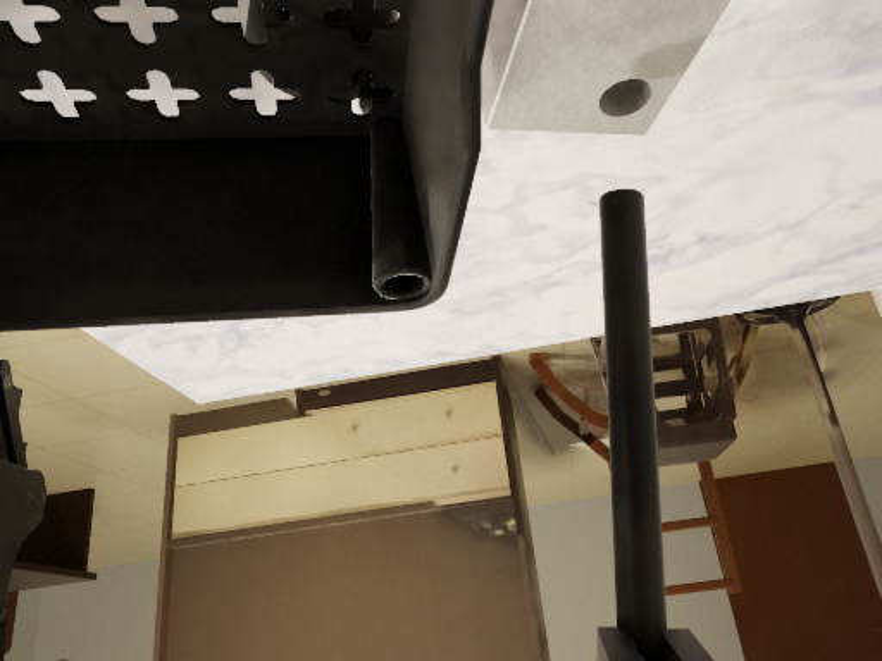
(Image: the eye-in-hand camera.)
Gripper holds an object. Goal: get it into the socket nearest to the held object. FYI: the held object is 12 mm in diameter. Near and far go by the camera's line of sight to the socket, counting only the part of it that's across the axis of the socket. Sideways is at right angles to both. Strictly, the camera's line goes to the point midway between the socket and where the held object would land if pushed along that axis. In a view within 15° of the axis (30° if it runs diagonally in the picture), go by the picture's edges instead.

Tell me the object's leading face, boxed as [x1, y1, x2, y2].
[598, 188, 643, 204]
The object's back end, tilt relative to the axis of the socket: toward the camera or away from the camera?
Away
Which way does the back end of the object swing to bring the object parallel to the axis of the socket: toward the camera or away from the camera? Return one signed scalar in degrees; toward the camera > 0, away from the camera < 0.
11.7
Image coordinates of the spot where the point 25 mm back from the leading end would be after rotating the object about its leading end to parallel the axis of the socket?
[641, 274]
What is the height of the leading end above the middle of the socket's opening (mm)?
35.5 mm
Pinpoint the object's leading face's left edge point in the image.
[598, 199]
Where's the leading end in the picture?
[621, 196]
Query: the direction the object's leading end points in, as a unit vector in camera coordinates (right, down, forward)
[0.00, -0.98, 0.18]
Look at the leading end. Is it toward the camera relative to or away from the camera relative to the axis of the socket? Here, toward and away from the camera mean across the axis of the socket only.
Toward
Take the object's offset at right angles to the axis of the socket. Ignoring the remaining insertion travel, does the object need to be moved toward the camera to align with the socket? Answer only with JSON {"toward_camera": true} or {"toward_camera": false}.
{"toward_camera": false}
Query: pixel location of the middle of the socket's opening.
[625, 98]
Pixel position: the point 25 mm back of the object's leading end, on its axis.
[625, 284]
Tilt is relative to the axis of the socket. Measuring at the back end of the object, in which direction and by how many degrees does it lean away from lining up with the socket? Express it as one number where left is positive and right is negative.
+10.9°
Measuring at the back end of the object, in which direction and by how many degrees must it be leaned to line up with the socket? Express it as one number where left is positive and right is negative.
-10.9°
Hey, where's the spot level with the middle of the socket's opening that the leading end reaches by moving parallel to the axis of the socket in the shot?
[595, 98]
